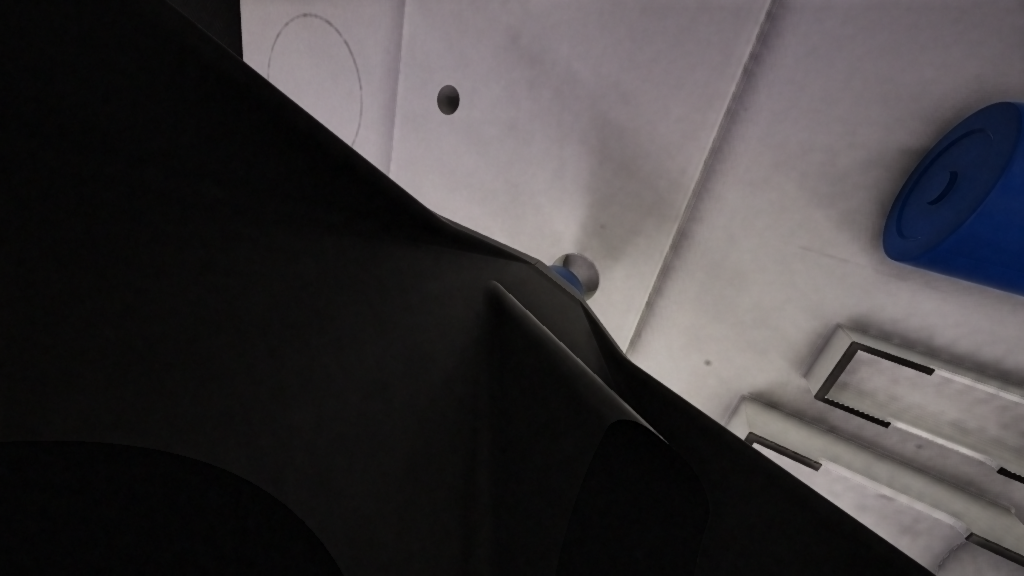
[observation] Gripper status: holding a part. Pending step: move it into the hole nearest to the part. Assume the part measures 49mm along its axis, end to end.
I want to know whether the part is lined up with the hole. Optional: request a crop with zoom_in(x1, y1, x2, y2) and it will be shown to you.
zoom_in(480, 200, 640, 360)
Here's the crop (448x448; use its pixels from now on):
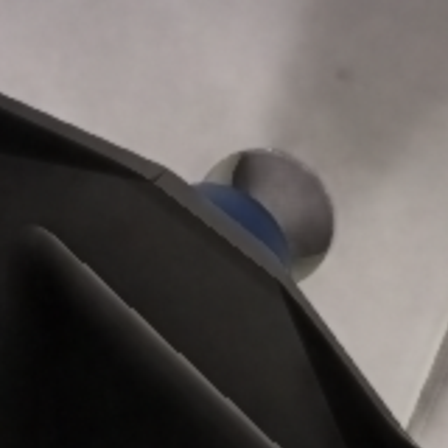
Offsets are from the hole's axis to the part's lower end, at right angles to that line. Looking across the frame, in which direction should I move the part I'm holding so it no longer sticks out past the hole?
To the left.
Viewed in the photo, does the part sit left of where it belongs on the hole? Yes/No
No
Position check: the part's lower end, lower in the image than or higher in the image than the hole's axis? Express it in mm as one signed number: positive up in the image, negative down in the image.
+2
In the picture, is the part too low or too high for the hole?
It's too high in the picture.
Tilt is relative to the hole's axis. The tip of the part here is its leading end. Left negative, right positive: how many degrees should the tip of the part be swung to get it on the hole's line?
6°
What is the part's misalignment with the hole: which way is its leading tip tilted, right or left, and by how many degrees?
Left, 6 degrees
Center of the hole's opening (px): (261, 220)
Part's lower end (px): (207, 265)
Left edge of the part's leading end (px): (127, 256)
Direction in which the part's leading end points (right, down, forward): [0.35, -0.19, 0.92]
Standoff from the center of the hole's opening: 25 mm
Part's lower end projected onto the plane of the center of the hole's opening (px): (282, 205)
